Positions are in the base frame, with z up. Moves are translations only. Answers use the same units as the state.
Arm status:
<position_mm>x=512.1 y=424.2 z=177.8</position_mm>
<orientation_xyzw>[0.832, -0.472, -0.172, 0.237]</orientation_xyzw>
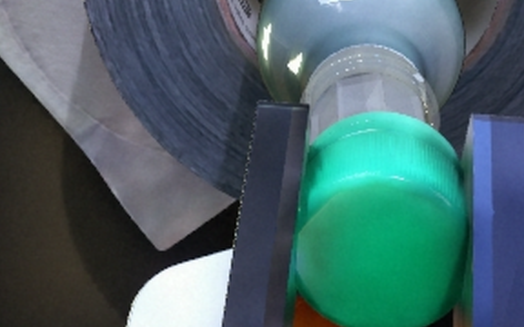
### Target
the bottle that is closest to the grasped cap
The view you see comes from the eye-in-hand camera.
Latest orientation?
[0.832, -0.472, -0.172, 0.237]
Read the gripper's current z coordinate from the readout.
177.8
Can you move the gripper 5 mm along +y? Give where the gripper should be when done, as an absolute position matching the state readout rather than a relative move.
x=512.1 y=429.2 z=177.8
